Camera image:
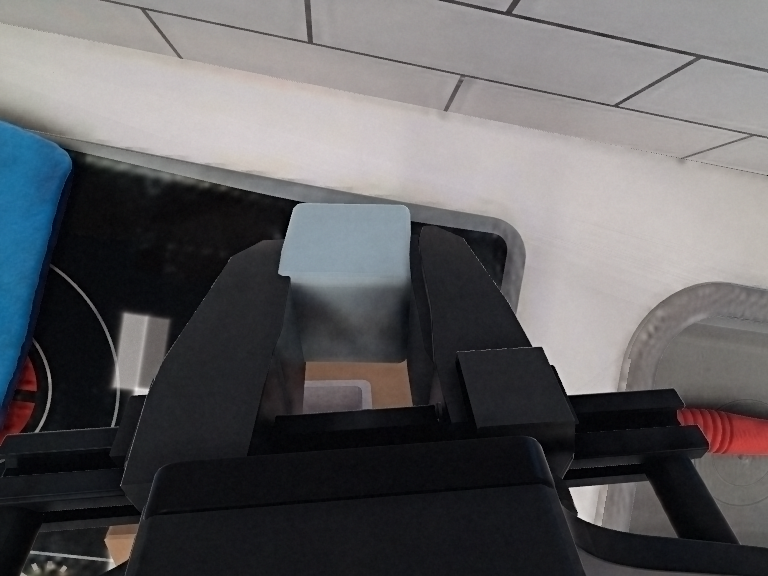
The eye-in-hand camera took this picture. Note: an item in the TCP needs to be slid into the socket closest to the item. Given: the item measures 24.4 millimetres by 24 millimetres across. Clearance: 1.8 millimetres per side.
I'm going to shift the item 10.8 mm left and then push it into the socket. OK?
No. Swing the item's rear end 4 degrees right and 12 degrees away from the camera, pivoting on its leading end. Twist it 5 degrees counterclockwise, as seen from its rear end. Then make that move, and push it straight in.
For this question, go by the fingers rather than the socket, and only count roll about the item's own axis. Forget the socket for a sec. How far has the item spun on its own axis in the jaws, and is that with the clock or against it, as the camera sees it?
6 degrees with the clock
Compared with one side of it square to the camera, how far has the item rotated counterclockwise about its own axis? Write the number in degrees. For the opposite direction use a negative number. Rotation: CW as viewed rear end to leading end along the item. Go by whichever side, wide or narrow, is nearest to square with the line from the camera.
-7
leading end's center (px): [352, 322]
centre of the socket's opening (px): [309, 424]
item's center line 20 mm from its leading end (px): [348, 254]
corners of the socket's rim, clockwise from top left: [260, 387], [361, 385], [366, 467], [244, 472]
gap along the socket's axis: 31.4 mm
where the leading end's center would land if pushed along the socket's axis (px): [351, 421]
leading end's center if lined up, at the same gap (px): [303, 324]
